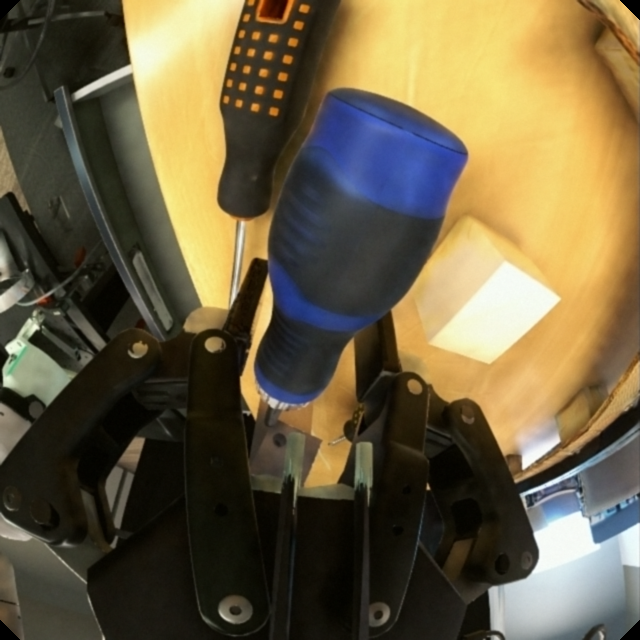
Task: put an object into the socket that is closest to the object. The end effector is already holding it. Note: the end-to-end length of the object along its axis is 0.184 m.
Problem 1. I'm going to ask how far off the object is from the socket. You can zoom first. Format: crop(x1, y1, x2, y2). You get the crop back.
crop(240, 380, 340, 480)
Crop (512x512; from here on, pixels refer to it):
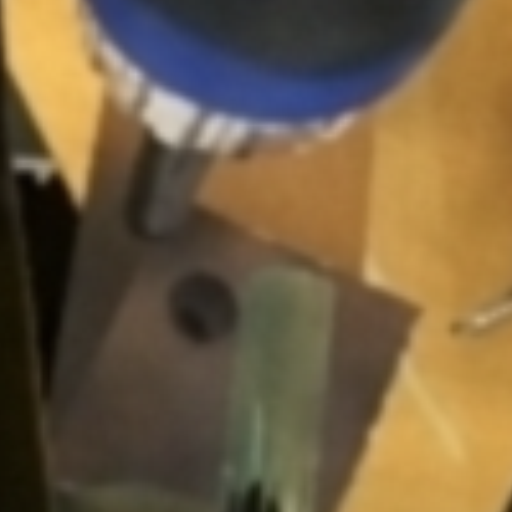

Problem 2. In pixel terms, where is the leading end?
(151, 213)

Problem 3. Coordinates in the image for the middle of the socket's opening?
(203, 307)

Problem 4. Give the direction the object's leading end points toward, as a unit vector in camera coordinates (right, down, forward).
[-0.28, 0.60, 0.75]

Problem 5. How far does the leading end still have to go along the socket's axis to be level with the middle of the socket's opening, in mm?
Can't tell exactly from nearly end-on: probably 0 to 8 mm. A look from the side would help.

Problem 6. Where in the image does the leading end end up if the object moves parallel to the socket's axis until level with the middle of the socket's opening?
(151, 214)

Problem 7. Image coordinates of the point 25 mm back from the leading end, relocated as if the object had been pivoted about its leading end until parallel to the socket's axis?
(169, 170)

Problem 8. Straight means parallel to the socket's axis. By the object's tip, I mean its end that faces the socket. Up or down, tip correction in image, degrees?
Up 7.0°

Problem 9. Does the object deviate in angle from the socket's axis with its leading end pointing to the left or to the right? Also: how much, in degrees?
2.6 deg left

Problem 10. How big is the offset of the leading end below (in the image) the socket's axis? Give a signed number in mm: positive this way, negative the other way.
-12
